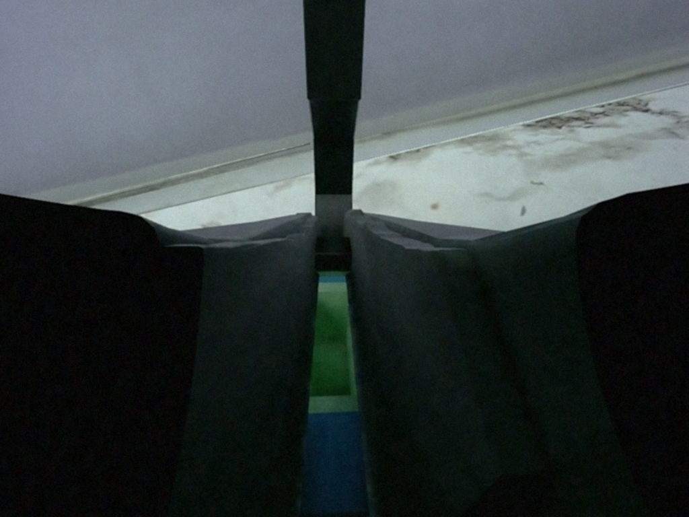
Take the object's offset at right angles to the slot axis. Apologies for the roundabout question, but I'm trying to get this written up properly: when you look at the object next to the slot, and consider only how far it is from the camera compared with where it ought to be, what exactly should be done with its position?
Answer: Move it closer to the camera
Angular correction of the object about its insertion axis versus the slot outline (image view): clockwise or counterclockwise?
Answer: counterclockwise
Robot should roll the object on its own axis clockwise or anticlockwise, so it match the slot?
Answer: anticlockwise
